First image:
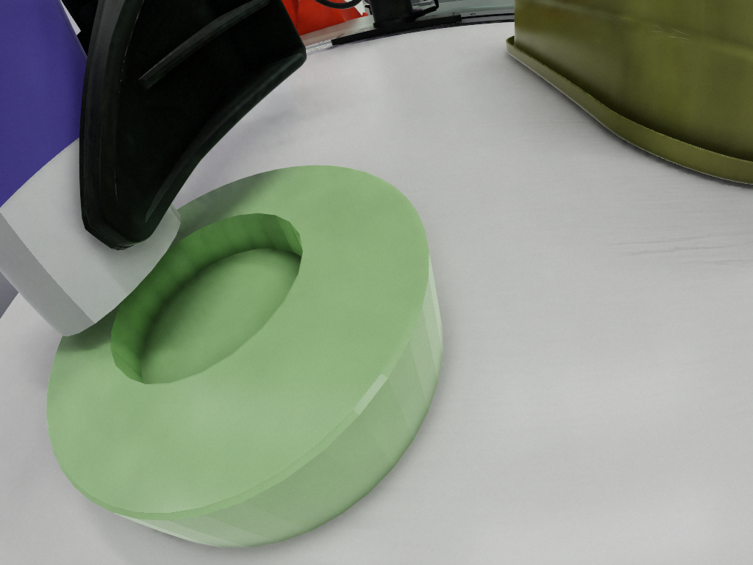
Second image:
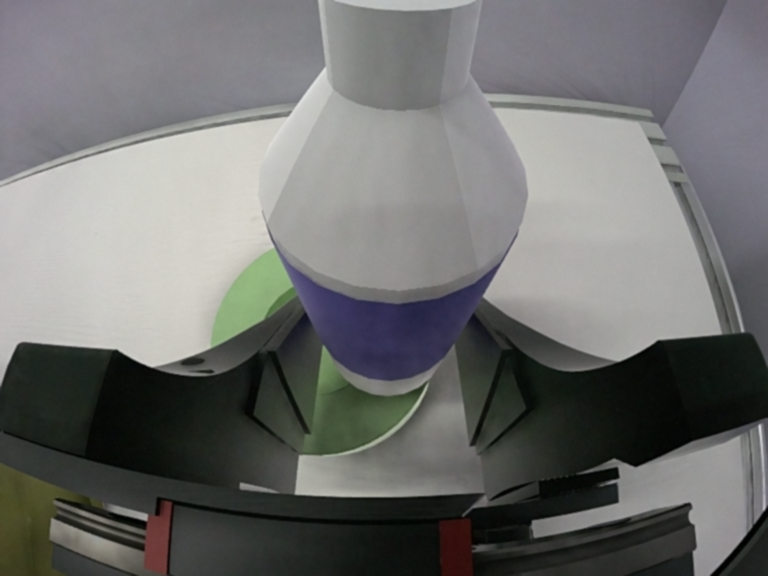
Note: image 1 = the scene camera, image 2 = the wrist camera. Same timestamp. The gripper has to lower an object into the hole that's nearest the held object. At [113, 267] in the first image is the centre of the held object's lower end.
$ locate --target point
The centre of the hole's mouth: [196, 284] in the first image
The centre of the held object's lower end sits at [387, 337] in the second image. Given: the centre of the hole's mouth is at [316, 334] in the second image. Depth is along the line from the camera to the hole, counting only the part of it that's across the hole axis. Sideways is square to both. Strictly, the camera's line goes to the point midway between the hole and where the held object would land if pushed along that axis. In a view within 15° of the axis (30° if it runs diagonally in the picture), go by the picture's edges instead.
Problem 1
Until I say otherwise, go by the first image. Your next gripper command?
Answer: Swing the object's rear end 2° right and 4° closer to the camera, pivoting on its leading end. Shift the object 14.8 mm right and 28.9 mm closer to the camera. Then push it straight in.
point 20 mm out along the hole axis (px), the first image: [151, 218]
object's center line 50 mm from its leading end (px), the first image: [13, 125]
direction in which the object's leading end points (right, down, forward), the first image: [0.30, 0.69, 0.66]
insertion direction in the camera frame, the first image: [0.23, 0.70, 0.68]
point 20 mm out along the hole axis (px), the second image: [304, 319]
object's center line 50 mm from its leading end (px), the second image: [389, 288]
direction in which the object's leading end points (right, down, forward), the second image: [0.00, 0.41, 0.91]
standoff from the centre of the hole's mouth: 6.1 mm
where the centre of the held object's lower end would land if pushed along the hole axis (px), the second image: [388, 341]
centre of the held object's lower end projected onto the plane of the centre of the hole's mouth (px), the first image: [125, 282]
